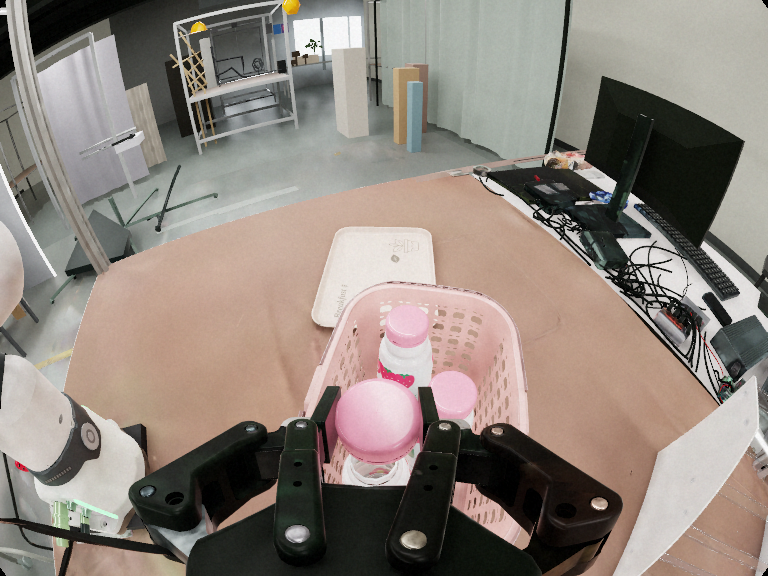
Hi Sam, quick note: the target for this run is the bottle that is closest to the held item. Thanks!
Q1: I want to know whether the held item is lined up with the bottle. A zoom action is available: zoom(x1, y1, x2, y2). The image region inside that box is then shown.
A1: zoom(300, 350, 460, 510)
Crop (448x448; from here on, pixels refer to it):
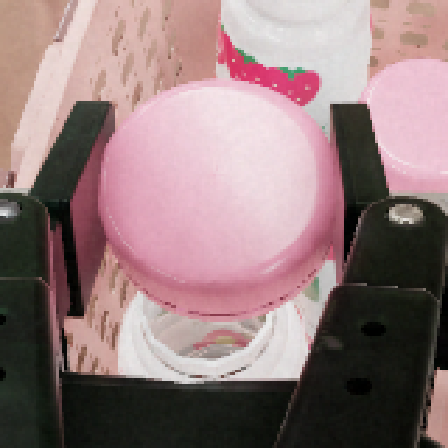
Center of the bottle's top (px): (205, 301)
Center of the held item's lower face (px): (221, 215)
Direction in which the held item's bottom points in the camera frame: [0.04, 0.74, 0.68]
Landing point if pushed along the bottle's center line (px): (230, 324)
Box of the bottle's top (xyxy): [136, 239, 274, 365]
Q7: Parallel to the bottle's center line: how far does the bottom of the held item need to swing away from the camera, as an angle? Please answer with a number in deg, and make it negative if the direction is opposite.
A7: 0.8
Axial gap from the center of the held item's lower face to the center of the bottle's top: 72.4 mm
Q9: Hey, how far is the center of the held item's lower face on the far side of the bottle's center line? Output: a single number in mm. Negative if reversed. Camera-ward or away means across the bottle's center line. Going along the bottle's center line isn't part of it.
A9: -6.9
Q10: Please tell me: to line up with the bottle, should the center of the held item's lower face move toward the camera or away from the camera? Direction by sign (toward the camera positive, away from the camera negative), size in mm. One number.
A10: -6.9
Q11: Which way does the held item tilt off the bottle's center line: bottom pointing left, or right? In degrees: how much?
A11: 1.0 degrees right
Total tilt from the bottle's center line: 1.3 degrees
